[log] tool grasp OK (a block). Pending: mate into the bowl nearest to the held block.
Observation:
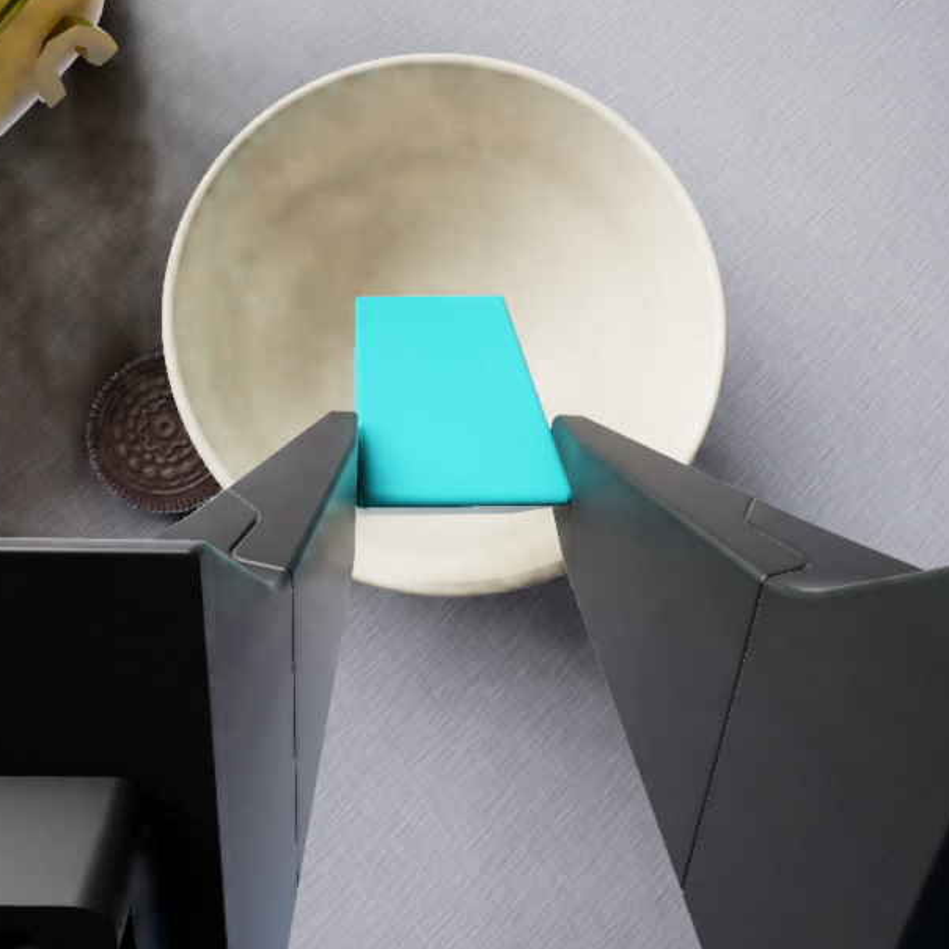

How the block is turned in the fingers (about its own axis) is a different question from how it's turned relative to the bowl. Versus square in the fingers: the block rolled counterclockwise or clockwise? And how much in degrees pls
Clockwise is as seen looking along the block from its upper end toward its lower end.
2° counterclockwise

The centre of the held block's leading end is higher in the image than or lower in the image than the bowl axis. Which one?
lower

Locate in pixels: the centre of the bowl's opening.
(446, 302)

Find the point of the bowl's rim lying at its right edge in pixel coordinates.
(717, 303)

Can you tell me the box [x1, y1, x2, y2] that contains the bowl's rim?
[174, 63, 716, 581]

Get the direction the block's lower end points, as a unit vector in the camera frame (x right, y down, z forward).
[-0.02, 0.23, 0.97]

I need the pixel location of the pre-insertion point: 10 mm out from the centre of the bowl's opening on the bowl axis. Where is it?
(452, 286)

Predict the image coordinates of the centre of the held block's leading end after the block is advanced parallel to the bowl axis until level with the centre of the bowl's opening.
(427, 415)

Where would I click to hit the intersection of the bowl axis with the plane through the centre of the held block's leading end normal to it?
(453, 280)

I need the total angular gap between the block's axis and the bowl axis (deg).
0
